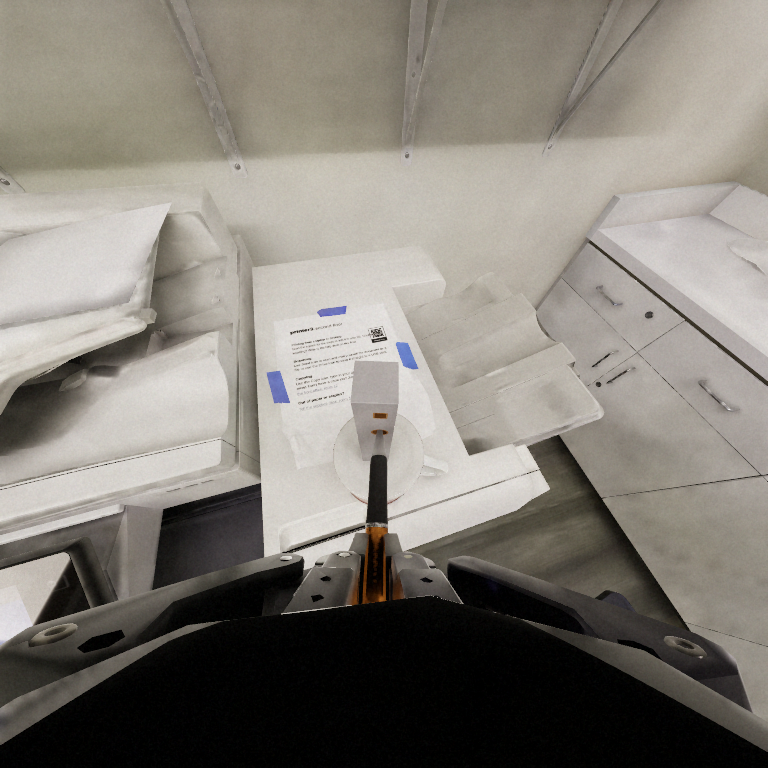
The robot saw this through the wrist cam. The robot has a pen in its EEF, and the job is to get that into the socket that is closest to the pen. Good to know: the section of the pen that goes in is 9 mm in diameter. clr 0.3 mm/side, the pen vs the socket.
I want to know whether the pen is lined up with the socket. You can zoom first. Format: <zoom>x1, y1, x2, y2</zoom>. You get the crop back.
<zoom>330, 400, 430, 500</zoom>
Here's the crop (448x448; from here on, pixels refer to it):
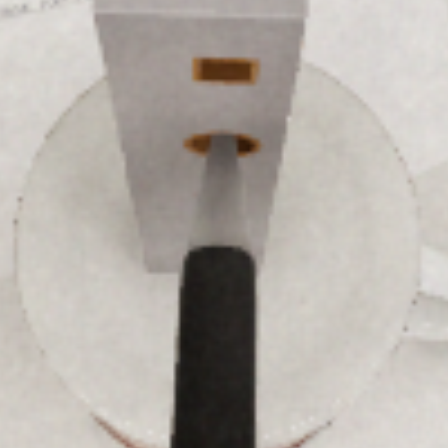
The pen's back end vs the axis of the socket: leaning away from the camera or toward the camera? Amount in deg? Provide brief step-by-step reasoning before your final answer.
If it were straight, the pen would be seen about 71° from end-on
It's seen about 64° from end-on
Its back end leans 71 - 64 = 7° toward the camera, so its leading end points away from the camera
Final answer: 7° toward
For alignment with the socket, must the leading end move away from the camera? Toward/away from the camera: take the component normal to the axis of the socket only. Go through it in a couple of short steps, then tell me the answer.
Leading end at (223, 137), socket at (222, 145)
Gap along the axis ≈ 0.3 mm
Pushed straight in, it lands at (223, 135)
Its miss has a component of 9.5 px toward the camera
Scale that way ≈ 2.23 px/mm
Offset = 9.5 / 2.23 = 4.3 mm
Final answer: Yes
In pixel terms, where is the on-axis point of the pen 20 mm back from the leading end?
(218, 270)
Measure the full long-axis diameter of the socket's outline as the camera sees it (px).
64
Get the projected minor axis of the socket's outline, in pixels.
21
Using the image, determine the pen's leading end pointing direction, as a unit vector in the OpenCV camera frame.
[0.02, -0.80, 0.60]
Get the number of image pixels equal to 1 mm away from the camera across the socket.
2.2
